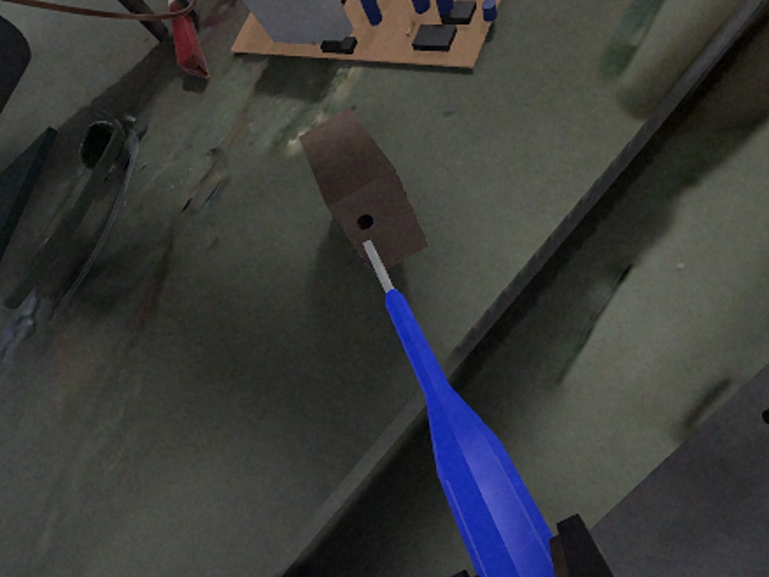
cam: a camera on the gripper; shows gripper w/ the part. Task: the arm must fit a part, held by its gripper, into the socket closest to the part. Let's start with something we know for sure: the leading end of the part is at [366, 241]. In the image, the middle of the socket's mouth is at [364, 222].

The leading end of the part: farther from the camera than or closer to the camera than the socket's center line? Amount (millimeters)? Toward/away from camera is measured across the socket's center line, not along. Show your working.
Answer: Leading end at [366, 241], socket at [364, 222]
Gap along the axis ≈ 6.8 mm
Pushed straight in, it lands at [361, 230]
Its miss has a component of 5.6 px farther from the camera
Scale that way ≈ 2.16 px/mm
Offset = 5.6 / 2.16 = 2.6 mm
Answer: farther, 2.6 mm
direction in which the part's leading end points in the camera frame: [-0.32, -0.62, 0.72]
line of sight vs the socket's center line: 38 degrees
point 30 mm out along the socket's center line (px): [393, 276]
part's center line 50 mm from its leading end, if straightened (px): [423, 357]
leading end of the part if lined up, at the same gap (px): [370, 233]
